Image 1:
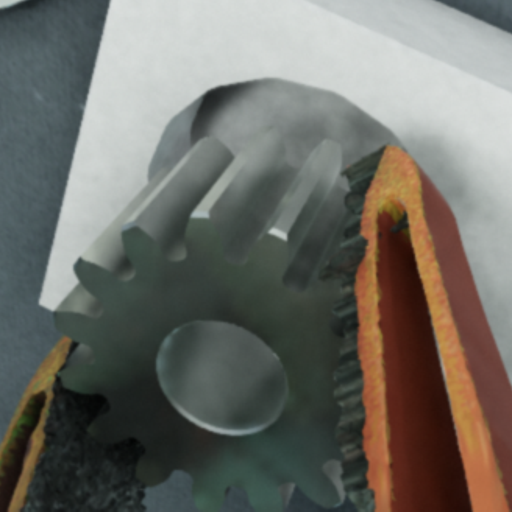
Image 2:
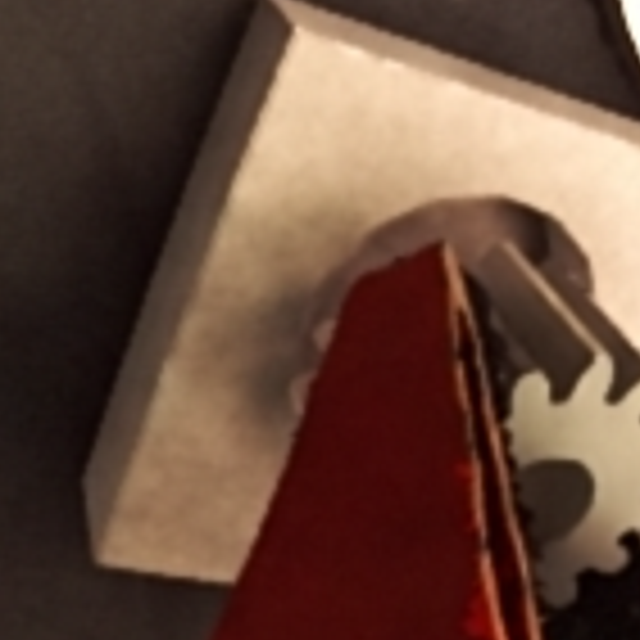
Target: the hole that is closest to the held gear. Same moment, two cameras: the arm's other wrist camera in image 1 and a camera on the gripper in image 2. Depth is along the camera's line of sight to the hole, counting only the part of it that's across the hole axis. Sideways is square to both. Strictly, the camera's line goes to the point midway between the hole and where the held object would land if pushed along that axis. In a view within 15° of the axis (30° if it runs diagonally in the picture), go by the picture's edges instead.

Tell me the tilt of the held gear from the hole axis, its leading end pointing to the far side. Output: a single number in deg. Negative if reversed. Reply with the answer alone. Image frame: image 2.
-4.0
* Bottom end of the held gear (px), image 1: [281, 269]
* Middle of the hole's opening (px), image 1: [287, 222]
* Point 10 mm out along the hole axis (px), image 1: [262, 257]
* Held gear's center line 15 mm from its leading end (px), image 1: [248, 329]
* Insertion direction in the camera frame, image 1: [0.30, -0.44, 0.85]
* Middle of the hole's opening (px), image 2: [452, 339]
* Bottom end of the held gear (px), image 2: [447, 380]
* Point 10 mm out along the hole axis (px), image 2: [480, 379]
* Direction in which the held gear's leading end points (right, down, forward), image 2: [-0.39, -0.38, 0.84]
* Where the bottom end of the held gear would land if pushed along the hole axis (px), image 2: [429, 352]
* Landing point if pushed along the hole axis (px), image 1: [298, 243]
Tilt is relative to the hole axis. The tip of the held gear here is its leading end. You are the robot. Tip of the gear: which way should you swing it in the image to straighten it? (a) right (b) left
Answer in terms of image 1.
a
